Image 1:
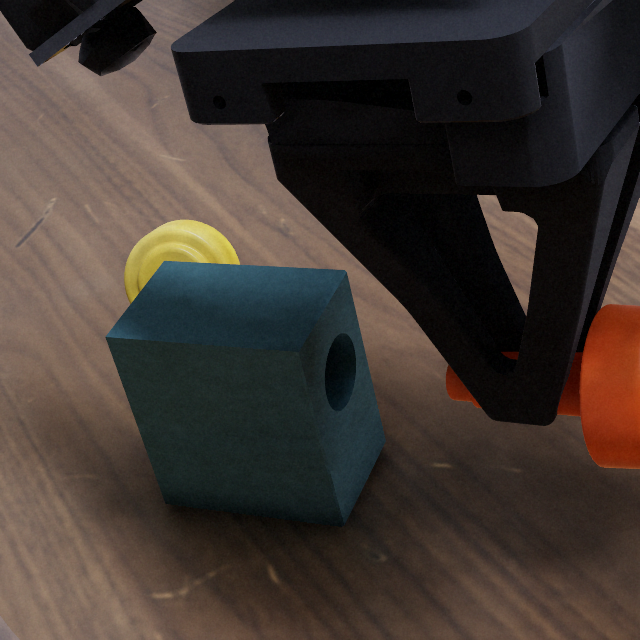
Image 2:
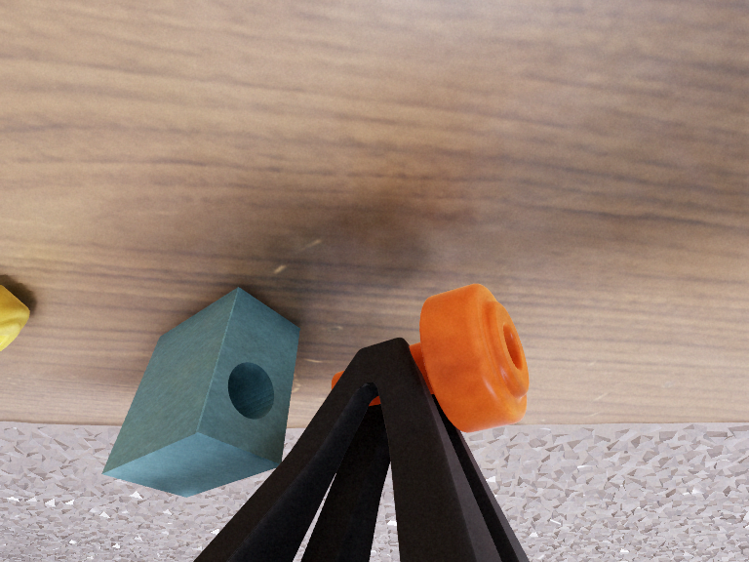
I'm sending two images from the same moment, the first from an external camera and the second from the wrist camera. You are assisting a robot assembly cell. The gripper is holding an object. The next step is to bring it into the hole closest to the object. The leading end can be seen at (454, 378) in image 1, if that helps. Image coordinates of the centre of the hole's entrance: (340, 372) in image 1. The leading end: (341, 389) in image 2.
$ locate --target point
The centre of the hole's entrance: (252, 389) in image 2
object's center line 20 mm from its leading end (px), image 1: (539, 382)
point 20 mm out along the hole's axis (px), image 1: (420, 378)
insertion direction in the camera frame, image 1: [-0.91, -0.06, 0.41]
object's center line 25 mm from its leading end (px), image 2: (417, 369)
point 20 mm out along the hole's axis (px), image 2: (296, 369)
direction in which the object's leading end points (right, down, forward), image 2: [-0.83, 0.32, 0.46]
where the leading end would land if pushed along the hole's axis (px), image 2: (265, 419)
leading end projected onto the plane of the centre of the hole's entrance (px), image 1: (323, 367)

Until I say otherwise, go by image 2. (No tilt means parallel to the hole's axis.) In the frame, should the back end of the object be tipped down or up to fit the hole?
up

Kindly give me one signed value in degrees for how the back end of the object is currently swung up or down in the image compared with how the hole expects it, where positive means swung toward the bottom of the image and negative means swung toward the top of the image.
+6.4°

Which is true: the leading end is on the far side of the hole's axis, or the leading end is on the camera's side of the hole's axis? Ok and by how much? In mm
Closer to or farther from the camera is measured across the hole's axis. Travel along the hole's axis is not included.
1.1 mm to the far side

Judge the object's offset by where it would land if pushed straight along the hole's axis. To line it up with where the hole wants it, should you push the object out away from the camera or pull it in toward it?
Pull in

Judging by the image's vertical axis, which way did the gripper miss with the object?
Down

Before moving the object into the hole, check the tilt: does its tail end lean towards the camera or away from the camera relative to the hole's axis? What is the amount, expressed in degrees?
0.7° towards

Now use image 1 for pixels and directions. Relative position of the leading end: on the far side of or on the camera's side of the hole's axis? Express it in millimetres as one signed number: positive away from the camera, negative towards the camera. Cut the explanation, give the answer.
-10.4

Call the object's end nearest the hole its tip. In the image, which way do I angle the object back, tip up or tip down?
Tip up
